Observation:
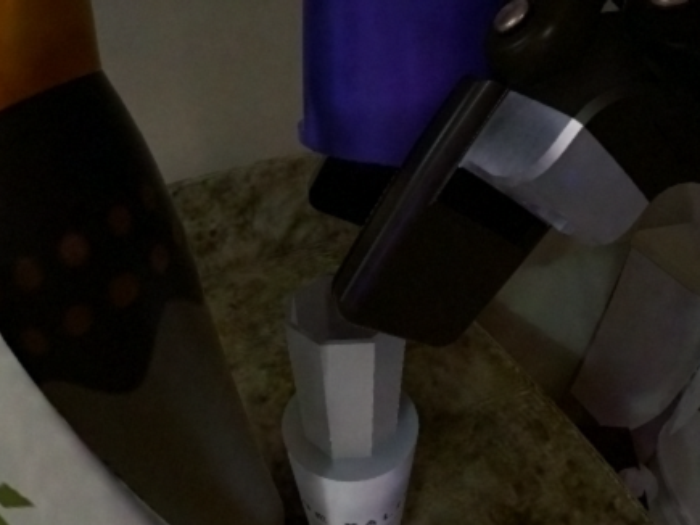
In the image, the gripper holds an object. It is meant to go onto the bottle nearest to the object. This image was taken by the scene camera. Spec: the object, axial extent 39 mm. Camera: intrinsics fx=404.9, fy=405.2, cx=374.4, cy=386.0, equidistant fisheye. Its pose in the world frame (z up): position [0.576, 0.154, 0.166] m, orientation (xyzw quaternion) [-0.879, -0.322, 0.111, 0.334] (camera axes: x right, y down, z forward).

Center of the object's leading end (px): (406, 137)

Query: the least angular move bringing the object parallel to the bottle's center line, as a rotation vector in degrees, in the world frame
[0, -1, 0]

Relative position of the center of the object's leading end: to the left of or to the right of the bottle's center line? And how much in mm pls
Right, 10.0 mm

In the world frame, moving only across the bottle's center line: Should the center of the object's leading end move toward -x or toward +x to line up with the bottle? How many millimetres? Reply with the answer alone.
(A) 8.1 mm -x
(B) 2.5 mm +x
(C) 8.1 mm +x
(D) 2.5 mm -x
D

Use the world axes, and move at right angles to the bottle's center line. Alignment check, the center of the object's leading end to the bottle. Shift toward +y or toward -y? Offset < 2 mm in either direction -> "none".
-y

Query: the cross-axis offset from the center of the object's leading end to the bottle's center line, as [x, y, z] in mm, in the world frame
[-2.5, -12.7, 0.0]

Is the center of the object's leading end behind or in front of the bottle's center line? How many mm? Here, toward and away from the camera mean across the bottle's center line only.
Behind, 8.2 mm

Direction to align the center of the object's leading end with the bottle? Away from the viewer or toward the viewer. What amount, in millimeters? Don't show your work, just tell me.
Toward, 8.2 mm
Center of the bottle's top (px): (344, 304)
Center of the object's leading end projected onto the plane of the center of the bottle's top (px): (397, 280)
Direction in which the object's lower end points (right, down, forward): [-0.03, 0.65, 0.76]
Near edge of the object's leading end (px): (414, 169)

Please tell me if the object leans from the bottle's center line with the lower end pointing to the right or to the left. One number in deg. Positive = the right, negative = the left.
-1

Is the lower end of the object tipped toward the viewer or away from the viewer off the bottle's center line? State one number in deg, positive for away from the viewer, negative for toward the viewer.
1

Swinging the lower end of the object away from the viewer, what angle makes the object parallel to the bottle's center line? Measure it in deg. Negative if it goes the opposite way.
-1
